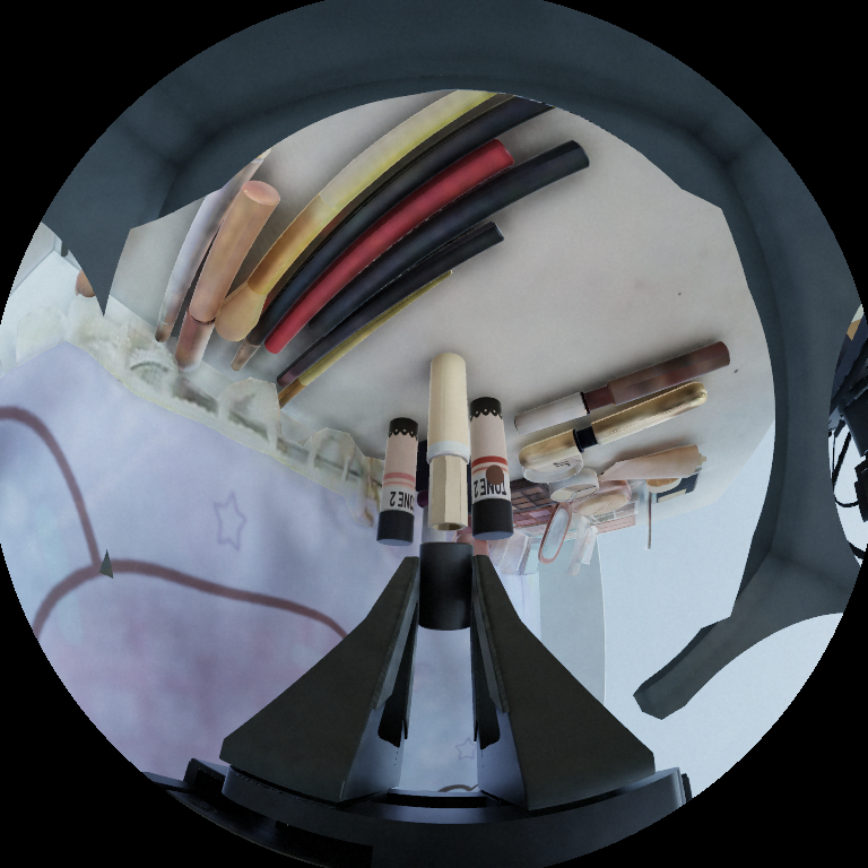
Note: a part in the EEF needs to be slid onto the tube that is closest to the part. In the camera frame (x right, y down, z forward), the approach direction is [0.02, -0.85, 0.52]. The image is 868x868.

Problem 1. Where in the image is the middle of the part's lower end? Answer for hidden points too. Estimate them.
(446, 543)
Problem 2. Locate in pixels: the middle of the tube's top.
(447, 527)
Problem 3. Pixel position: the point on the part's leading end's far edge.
(446, 545)
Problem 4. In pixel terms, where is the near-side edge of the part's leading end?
(446, 541)
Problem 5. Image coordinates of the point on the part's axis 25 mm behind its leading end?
(445, 614)
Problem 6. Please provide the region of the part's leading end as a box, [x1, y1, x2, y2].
[419, 541, 473, 545]
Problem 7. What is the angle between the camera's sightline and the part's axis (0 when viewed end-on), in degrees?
86°
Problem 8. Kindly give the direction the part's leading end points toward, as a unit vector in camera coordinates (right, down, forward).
[0.02, -0.91, 0.40]
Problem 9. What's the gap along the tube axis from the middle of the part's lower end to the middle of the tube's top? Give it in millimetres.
6.5 mm
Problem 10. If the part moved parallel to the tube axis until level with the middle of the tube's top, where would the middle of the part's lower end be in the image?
(446, 525)
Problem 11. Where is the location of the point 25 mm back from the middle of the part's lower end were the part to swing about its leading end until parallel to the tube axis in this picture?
(445, 615)
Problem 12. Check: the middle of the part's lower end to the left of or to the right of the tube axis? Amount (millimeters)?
Left, 0.4 mm
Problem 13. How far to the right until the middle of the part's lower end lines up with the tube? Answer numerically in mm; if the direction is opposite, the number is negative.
0.4
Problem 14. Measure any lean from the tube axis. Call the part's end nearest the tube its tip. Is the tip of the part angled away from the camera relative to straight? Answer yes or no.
no
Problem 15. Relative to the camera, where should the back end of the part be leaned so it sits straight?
Toward the camera
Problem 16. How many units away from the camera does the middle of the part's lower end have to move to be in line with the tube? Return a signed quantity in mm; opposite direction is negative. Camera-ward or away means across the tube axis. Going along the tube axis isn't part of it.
2.1
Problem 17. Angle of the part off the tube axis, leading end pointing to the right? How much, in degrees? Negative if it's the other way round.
0
